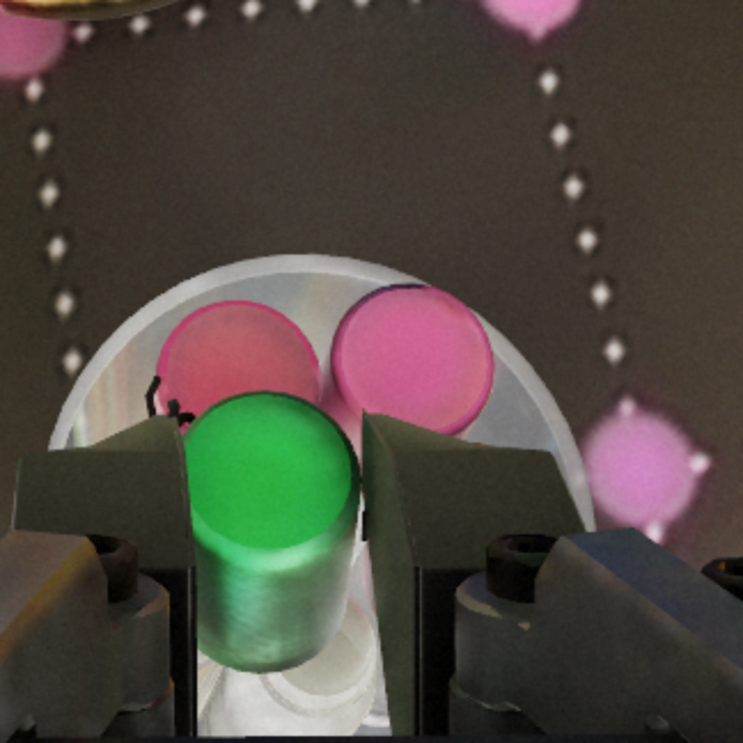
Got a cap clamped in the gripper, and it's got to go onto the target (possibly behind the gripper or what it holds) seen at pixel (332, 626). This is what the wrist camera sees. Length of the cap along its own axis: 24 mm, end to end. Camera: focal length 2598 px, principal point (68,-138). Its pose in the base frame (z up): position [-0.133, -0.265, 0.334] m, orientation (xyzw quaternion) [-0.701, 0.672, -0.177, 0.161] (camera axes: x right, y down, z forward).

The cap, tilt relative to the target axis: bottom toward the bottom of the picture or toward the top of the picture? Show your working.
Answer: Bottom at (258,588)
20 mm back along its center line: (265,488)
If it were straight, that would be at (280,537)
The difference has a component of 50.1 px toward the top of the picture
At about 11.68 px/mm, that's 50.1 / 11.68 = 4.3 mm
Its back end leans asin(4.3 / 20) = 12° that way, so its bottom points toward the bottom of the picture
Answer: down
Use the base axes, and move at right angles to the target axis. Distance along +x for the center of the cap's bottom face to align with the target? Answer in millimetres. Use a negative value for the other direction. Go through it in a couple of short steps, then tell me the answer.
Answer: Move right ≈ 8.9 mm, along [0.03, -1.00, 0.00]
Move toward the bottom of the picture ≈ 0.0 mm, along [-1.00, -0.03, 0.00]
x: 8.9 × 0.03 + 0.0 × -1.0 = 0.3 mm
Answer: 0.3
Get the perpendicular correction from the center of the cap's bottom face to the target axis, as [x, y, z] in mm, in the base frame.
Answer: [0.3, -8.9, 0.0]
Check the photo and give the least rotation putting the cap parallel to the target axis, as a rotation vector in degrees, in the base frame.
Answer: [4, -12, 0]
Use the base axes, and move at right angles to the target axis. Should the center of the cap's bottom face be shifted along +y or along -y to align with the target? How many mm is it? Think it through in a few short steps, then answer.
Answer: Move right ≈ 8.9 mm, along [0.03, -1.00, 0.00]
Move toward the bottom of the picture ≈ 0.0 mm, along [-1.00, -0.03, 0.00]
y: 8.9 × -1.0 + 0.0 × -0.03 = -8.9 mm
Answer: -y, 8.9 mm
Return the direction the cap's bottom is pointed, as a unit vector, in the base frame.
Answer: [-0.21, -0.06, -0.98]
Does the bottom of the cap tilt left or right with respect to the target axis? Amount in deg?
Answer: right, 3 deg
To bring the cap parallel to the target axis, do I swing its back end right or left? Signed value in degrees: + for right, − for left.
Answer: 3
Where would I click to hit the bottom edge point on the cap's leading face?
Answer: (262,674)
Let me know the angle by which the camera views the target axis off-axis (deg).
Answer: 13 deg
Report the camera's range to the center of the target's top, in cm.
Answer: 26.7 cm
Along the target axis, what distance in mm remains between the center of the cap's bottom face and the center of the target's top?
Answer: Hard to tell when looking along the axis: about 13 to 40 mm. A side view would help.
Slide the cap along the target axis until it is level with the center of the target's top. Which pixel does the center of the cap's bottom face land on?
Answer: (241,625)
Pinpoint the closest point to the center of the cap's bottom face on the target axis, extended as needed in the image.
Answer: (354,589)
